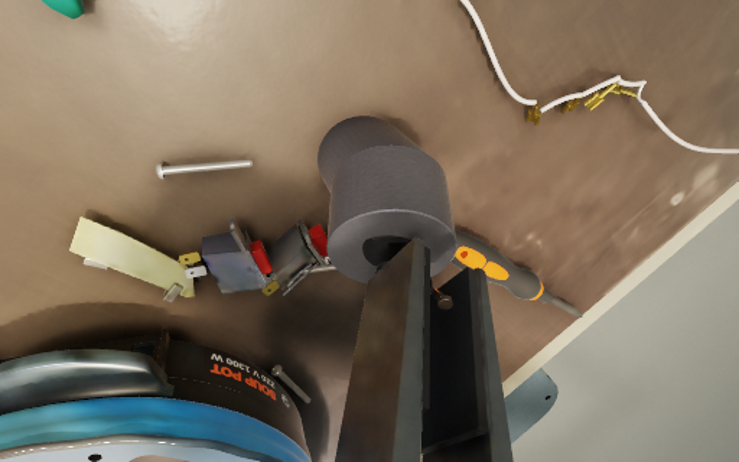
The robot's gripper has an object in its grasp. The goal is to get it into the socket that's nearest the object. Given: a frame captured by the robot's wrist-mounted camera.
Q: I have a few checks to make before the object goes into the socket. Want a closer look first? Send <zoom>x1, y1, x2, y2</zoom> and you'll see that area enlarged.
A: <zoom>310, 190, 460, 340</zoom>
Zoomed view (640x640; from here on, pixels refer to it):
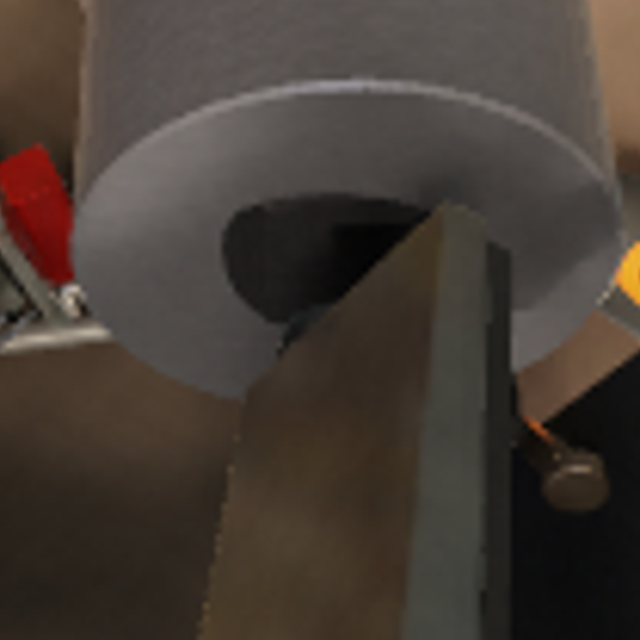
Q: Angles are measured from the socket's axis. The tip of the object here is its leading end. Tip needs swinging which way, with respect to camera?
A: Toward the camera.
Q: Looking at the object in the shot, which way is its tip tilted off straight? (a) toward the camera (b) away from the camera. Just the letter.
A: b
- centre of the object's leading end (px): (399, 385)
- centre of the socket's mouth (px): (346, 268)
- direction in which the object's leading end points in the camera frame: [0.08, -0.66, 0.75]
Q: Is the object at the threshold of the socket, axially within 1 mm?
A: no
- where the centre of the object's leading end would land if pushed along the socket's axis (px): (391, 268)
